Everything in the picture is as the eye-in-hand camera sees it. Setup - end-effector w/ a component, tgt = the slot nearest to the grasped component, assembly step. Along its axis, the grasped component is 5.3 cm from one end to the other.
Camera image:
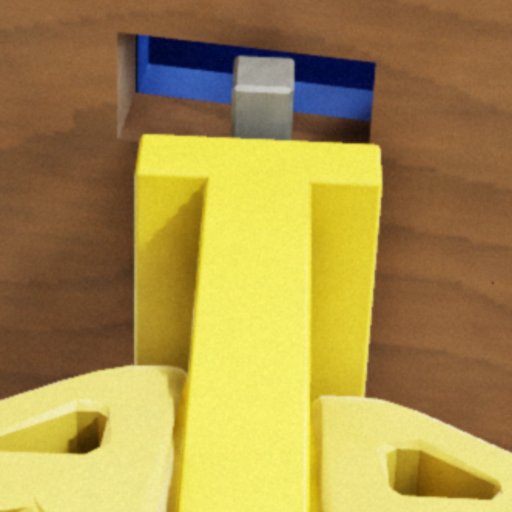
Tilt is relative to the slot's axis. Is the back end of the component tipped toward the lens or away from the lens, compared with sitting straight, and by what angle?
Toward the lens, 1.8°
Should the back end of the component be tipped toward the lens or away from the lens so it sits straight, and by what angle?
Away from the lens, 1.8°
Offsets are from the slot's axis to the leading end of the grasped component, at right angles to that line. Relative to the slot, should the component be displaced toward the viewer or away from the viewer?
Toward the viewer
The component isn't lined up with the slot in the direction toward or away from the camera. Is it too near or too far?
Too far
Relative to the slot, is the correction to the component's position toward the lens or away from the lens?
Toward the lens
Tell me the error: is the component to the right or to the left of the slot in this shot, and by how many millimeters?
To the right, 2.0 millimeters
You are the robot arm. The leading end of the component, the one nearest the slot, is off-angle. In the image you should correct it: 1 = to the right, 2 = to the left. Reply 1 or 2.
1
